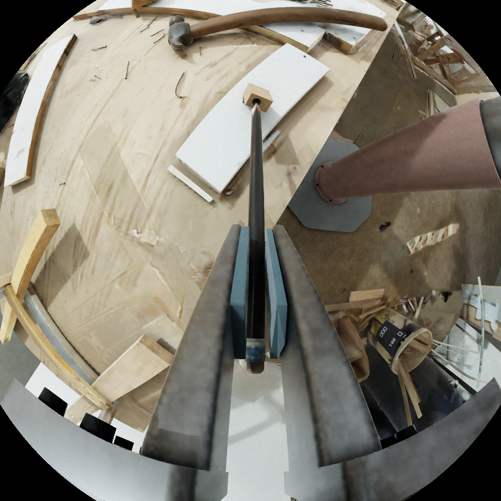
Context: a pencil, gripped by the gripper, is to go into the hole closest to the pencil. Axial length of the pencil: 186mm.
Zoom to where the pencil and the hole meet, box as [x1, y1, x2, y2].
[210, 60, 310, 160]
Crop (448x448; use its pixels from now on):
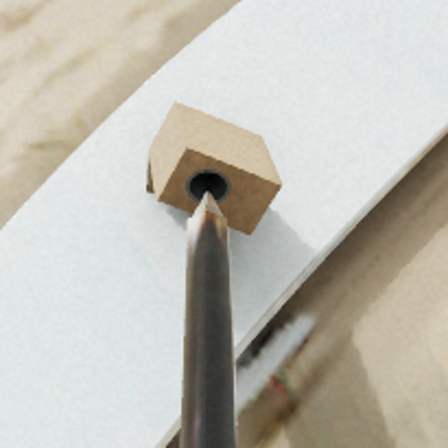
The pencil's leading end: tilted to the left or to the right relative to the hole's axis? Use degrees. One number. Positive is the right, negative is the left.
5.7
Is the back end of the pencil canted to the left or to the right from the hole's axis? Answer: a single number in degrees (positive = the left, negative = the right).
5.7
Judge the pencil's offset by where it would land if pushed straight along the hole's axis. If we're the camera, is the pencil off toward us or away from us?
away from us
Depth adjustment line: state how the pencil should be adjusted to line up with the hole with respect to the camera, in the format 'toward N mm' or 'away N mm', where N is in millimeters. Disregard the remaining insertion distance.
toward 0.8 mm
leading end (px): (208, 193)
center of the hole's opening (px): (208, 187)
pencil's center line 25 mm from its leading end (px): (208, 252)
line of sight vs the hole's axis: 25.6°
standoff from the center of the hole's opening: 1.1 mm
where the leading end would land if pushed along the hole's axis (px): (207, 190)
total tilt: 5.9°
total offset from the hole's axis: 0.9 mm
